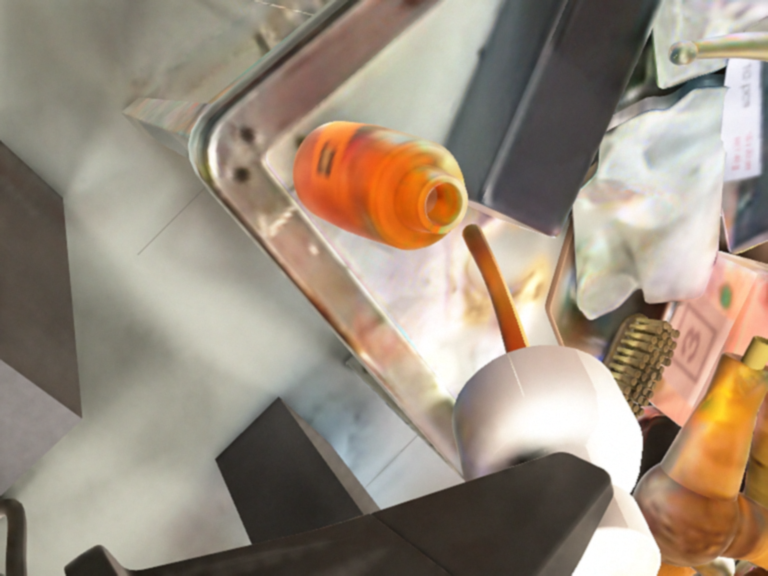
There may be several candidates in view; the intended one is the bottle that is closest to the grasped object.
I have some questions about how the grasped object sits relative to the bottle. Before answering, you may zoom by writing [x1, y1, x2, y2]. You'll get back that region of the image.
[400, 130, 570, 300]
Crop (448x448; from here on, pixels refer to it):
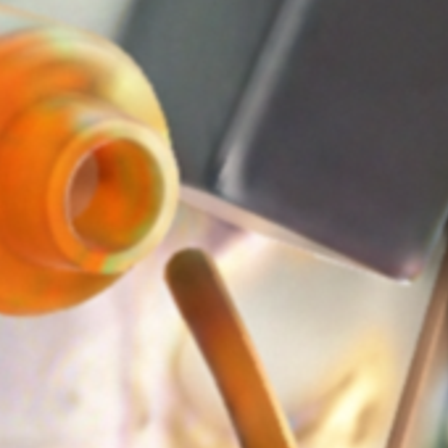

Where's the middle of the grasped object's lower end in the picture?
(189, 269)

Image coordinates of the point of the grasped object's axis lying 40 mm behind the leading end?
(252, 429)

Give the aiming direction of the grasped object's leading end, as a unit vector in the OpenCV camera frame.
[-0.05, -0.50, 0.86]

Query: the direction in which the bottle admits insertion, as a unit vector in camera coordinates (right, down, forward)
[-0.43, -0.27, 0.86]

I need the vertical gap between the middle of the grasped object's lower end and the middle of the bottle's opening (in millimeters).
11.7 mm

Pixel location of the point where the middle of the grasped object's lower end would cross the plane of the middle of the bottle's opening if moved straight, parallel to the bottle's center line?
(141, 252)

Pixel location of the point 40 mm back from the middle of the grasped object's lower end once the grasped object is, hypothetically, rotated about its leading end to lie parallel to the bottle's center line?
(392, 342)

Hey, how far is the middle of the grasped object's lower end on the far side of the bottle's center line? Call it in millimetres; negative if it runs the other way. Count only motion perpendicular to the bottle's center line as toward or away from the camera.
6.7

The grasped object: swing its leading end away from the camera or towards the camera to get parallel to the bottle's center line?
Towards

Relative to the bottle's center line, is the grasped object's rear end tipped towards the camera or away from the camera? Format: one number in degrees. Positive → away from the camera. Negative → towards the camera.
-17

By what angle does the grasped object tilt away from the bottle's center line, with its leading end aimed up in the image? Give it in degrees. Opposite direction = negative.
20

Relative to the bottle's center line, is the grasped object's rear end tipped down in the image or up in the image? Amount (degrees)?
Down, 20°
